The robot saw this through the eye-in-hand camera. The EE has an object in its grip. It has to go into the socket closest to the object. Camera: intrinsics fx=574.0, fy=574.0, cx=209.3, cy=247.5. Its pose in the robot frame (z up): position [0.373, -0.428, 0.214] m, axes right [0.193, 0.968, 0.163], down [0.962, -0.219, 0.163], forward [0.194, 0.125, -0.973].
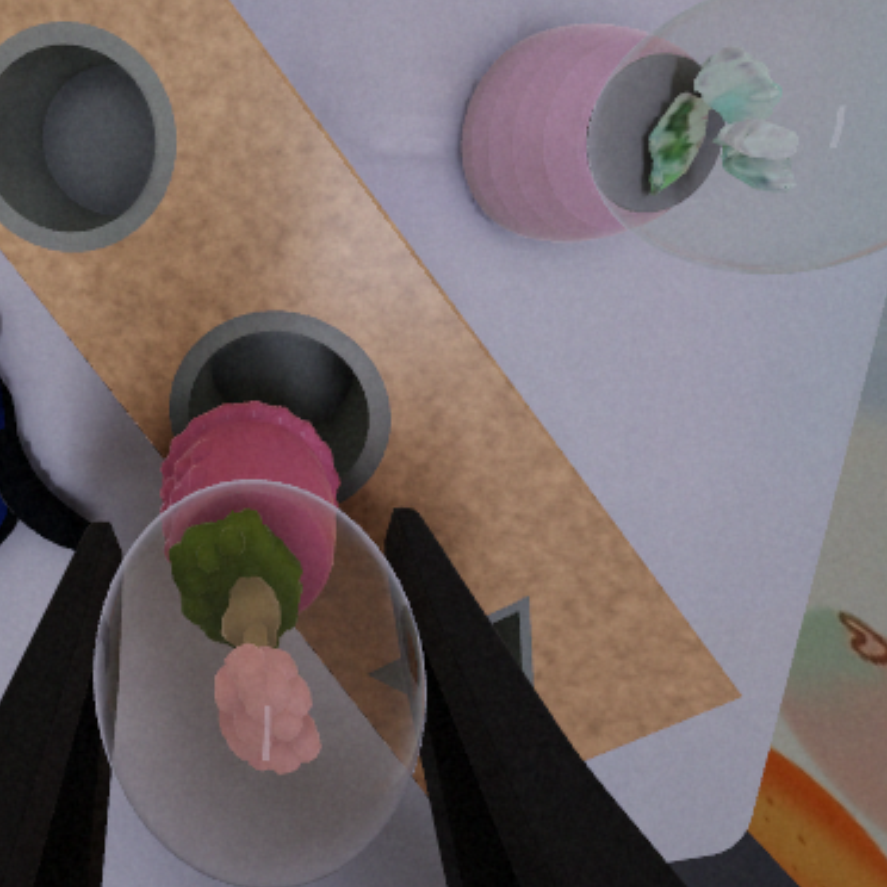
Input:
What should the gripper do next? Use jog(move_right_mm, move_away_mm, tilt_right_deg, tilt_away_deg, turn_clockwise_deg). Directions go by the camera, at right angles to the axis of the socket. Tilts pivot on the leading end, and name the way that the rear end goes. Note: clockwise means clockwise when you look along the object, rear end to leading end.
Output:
jog(4.3, -13.4, -6, 1, 0)
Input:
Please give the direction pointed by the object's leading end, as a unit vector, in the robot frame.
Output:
[0.04, 0.20, -0.98]
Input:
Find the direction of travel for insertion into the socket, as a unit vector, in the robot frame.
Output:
[0.05, 0.31, -0.95]
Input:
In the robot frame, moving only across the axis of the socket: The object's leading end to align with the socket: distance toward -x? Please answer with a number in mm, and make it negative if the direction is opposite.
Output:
11.6
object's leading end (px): [248, 479]
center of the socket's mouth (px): [276, 416]
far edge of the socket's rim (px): [267, 497]
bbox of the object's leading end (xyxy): [162, 398, 335, 557]
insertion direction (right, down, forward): [0.15, -0.17, 0.97]
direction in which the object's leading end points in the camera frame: [0.04, -0.17, 0.99]
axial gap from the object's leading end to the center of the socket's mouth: 4.1 mm
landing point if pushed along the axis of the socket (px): [250, 469]
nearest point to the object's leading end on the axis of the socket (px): [276, 425]
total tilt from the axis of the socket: 6°
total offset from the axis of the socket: 14.1 mm
